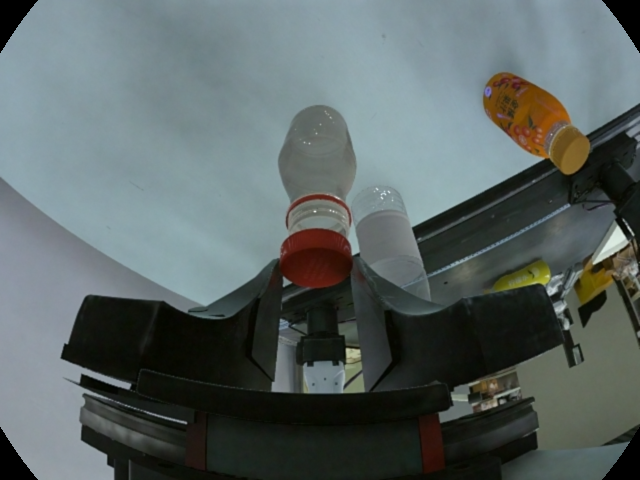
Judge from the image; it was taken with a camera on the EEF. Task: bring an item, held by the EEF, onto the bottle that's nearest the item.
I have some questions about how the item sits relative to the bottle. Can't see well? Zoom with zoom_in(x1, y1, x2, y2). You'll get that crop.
zoom_in(250, 170, 370, 290)
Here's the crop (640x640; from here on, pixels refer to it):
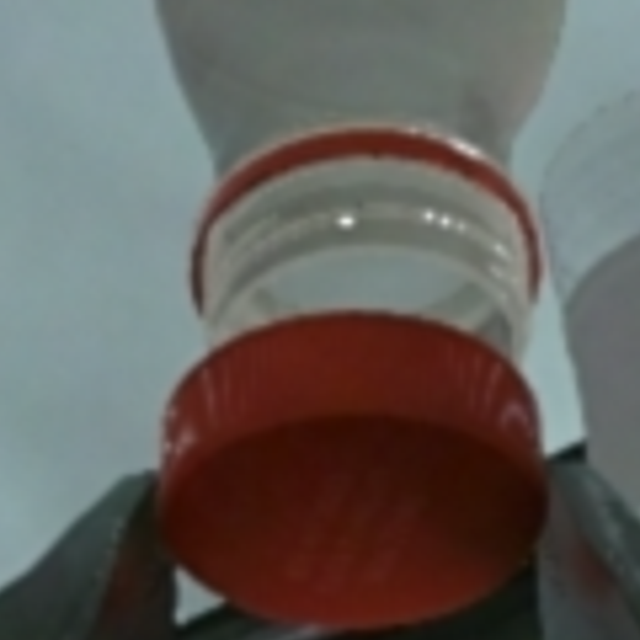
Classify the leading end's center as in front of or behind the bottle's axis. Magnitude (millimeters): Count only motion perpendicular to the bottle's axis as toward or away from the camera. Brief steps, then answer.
Leading end at (351, 440), bottle at (368, 357)
Gap along the axis ≈ 9.6 mm
Pushed straight on, it lands at (349, 370)
Its miss has a component of 12.9 px away from the viewer
Scale that way ≈ 5.94 px/mm
Offset = 12.9 / 5.94 = 2.2 mm
=> behind, 2.2 mm
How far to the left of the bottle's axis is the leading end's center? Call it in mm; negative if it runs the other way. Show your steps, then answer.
Leading end at (351, 440), bottle at (368, 357)
Gap along the axis ≈ 9.6 mm
Pushed straight on, it lands at (349, 370)
Its miss has a component of 19.2 px to the left
Scale that way ≈ 9.19 px/mm
Offset = 19.2 / 9.19 = 2.1 mm
=> 2.1
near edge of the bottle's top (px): (366, 243)
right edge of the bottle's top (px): (527, 352)
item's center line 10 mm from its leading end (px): (354, 518)
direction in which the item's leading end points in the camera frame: [-0.03, -0.76, 0.65]
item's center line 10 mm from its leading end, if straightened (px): (353, 519)
